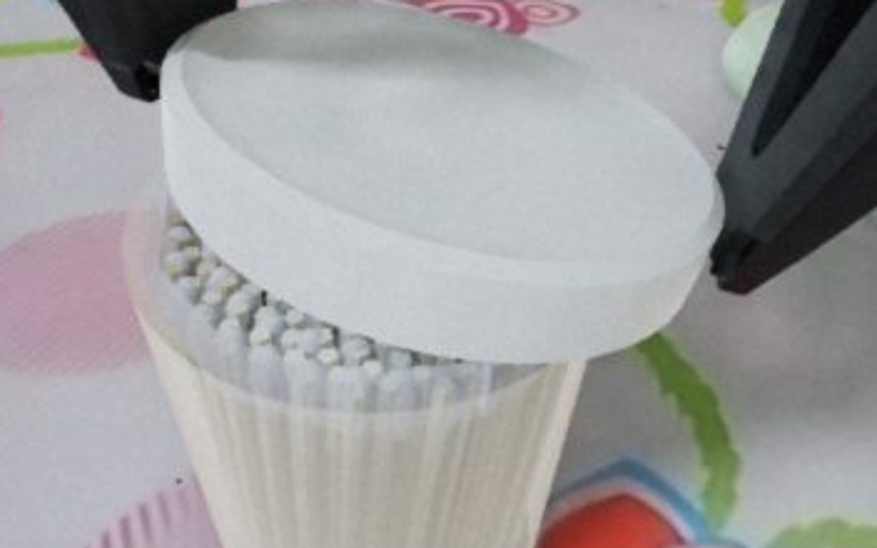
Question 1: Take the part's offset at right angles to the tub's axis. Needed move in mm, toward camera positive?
-2 mm
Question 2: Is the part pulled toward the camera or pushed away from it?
pulled
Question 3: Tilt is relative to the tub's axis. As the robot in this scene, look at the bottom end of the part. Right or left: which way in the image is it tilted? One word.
left
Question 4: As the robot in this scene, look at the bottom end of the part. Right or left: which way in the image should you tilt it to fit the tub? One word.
right
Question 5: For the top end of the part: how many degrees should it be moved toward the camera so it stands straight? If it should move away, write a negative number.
+5°
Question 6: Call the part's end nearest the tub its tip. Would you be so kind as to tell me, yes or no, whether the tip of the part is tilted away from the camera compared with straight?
No
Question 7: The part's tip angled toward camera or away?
toward
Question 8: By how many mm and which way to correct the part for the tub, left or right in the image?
7 mm left
